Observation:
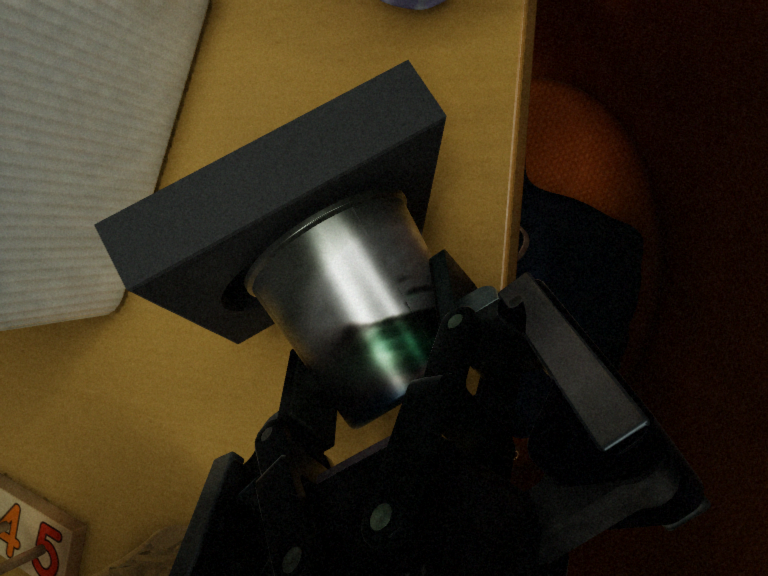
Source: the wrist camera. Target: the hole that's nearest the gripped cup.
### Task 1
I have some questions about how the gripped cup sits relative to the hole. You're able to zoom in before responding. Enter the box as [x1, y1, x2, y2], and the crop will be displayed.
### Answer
[60, 80, 470, 490]
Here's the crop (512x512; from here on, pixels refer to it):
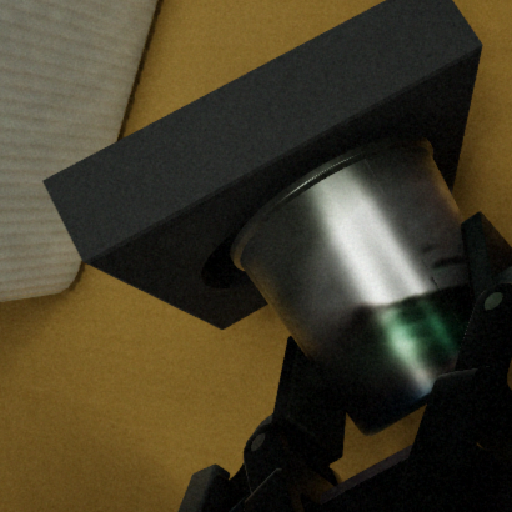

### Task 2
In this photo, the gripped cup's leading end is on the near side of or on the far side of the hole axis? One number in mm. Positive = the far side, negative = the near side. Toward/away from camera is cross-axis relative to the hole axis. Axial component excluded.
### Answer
-16.5

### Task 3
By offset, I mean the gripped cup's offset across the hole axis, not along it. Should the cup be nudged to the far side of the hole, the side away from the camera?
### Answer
Yes

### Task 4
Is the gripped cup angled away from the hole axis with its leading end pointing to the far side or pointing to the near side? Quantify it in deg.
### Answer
0.8° to the near side

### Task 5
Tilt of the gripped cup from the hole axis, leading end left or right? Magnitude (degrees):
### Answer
0.7° left

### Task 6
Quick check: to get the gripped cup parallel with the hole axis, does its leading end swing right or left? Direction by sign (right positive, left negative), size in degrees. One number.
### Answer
0.7

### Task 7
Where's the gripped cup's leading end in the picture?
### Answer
x=333, y=204

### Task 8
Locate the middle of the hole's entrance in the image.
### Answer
x=301, y=231

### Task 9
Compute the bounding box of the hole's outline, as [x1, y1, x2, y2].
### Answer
[201, 168, 392, 288]

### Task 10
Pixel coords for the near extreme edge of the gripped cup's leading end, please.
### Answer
x=317, y=167

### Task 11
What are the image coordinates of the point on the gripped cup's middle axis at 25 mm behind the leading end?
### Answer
x=376, y=274

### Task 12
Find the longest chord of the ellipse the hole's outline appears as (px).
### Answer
216

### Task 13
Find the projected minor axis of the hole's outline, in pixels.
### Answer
66

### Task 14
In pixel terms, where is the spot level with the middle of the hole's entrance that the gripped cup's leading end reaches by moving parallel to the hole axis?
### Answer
x=328, y=196

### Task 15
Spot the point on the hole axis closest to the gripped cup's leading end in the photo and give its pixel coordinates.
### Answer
x=305, y=239
